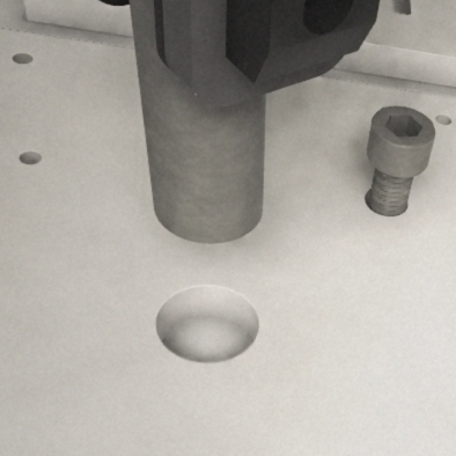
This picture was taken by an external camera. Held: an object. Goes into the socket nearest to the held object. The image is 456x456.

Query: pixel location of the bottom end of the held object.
(209, 207)

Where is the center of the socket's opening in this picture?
(208, 322)

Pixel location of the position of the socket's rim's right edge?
(258, 321)

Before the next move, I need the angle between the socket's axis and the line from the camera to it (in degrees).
39

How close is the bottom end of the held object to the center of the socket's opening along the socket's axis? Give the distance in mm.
26 mm

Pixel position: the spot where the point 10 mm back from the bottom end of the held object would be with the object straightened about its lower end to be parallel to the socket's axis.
(208, 155)

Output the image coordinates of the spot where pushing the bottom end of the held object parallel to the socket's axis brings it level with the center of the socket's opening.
(211, 315)

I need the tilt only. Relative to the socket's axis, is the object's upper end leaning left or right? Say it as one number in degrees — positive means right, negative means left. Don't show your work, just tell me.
-1

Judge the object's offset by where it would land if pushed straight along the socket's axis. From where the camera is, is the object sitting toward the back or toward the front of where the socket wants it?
back

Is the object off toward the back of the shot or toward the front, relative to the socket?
Toward the back

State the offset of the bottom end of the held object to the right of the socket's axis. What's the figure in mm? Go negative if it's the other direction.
1

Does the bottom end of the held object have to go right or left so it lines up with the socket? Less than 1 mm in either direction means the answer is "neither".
neither

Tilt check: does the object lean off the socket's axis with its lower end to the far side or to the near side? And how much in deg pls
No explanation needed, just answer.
1° to the far side

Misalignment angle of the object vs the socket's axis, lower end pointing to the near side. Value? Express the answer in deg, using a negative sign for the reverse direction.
-1
